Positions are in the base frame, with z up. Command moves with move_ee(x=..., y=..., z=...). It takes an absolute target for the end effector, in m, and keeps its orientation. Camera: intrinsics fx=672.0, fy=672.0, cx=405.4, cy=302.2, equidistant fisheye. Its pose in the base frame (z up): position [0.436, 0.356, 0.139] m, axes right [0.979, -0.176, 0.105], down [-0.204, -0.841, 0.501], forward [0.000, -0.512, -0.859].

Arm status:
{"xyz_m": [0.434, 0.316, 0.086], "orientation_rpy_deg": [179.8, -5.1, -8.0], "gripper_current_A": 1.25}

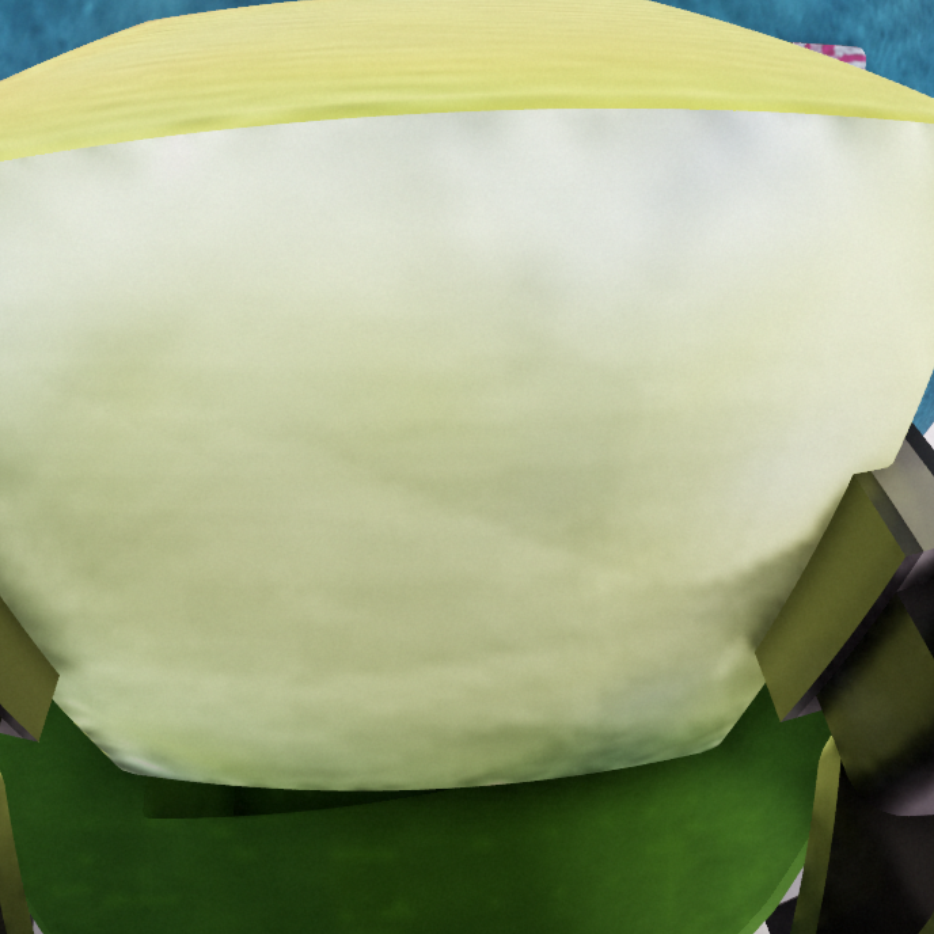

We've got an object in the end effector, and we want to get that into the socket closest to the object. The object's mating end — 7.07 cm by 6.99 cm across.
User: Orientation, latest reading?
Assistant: [179.8, -5.1, -8.0]
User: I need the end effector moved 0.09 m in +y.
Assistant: move_ee(x=0.434, y=0.406, z=0.086)
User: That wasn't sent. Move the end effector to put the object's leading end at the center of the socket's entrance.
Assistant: move_ee(x=0.424, y=0.304, z=0.082)
